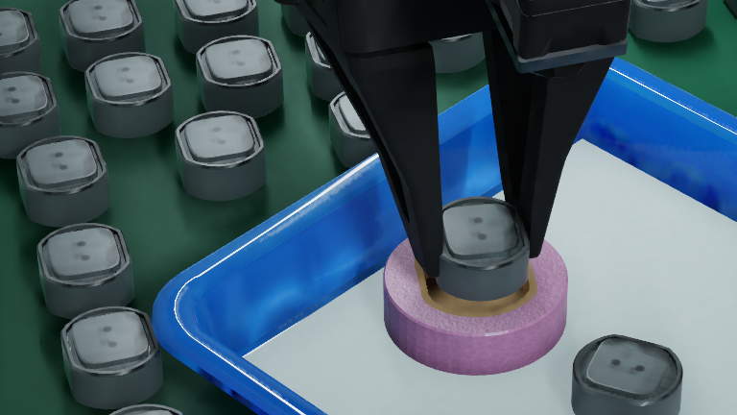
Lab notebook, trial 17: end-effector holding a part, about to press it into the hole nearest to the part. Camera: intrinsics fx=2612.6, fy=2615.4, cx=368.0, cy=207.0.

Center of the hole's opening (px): (475, 274)
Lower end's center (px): (478, 267)
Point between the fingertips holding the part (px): (478, 259)
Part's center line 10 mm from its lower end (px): (479, 239)
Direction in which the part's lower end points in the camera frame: [0.00, 0.74, 0.67]
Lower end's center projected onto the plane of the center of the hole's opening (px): (478, 280)

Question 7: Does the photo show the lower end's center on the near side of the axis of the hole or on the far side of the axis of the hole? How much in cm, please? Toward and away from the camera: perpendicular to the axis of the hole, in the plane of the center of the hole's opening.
0.26 cm to the near side

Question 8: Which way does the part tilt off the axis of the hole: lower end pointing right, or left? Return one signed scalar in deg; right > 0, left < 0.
-1

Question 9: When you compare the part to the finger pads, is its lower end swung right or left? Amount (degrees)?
0 deg

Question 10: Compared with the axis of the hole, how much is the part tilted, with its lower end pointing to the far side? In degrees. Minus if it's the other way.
5
